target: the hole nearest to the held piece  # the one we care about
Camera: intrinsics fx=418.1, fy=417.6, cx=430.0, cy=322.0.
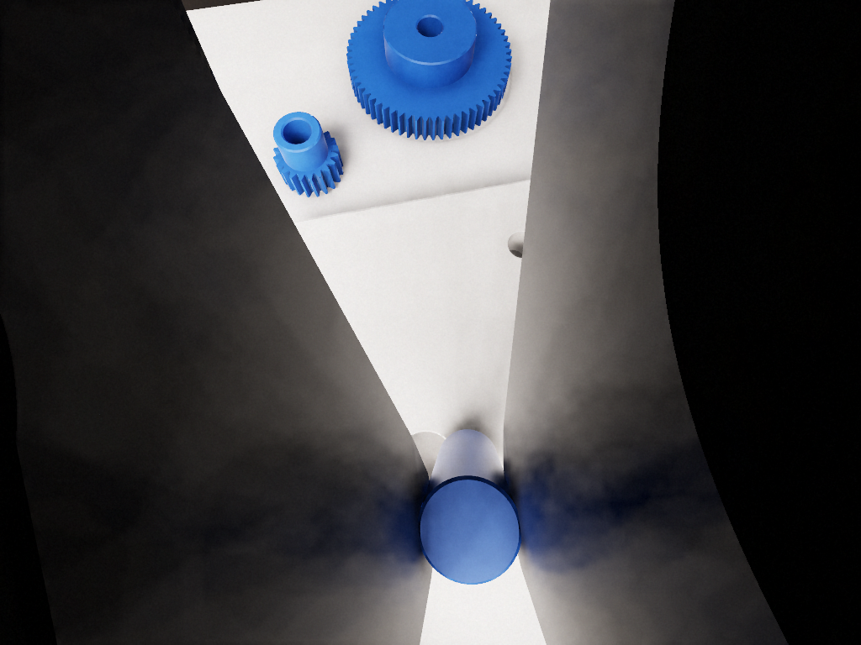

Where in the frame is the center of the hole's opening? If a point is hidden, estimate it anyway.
(426, 462)
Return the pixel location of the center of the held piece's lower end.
(467, 459)
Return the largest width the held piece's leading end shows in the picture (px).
62 px
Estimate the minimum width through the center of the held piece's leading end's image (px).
59 px
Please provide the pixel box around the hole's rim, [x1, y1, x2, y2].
[396, 431, 456, 494]
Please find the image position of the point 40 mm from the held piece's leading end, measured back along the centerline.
(468, 509)
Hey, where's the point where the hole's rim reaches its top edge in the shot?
(426, 430)
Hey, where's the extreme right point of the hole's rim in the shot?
(456, 462)
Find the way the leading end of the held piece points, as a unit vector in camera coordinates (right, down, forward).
[0.08, 0.10, 0.99]
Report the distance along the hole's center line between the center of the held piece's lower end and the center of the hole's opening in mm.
Hard to tell when looking along the axis: about 0 to 11 mm. A side view would settle it.
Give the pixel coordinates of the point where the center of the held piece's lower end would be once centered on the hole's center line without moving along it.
(426, 463)
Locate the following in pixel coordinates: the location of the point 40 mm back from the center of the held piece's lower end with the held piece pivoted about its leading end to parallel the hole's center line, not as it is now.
(491, 473)
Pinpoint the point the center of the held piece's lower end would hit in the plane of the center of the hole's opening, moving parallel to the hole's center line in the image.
(466, 458)
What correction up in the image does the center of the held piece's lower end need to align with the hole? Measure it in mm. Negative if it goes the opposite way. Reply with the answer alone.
-1.0
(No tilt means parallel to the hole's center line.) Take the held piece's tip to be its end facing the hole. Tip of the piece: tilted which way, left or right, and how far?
6° to the right
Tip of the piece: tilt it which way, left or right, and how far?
6° to the left
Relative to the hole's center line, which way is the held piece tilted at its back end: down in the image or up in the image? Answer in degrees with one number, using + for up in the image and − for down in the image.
-9
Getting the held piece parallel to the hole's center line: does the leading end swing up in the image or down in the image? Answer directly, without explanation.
Down
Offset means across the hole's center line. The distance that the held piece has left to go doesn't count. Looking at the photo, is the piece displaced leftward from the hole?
No
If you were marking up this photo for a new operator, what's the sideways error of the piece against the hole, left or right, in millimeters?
Right, 11.2 mm
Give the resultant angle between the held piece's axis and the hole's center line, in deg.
11°
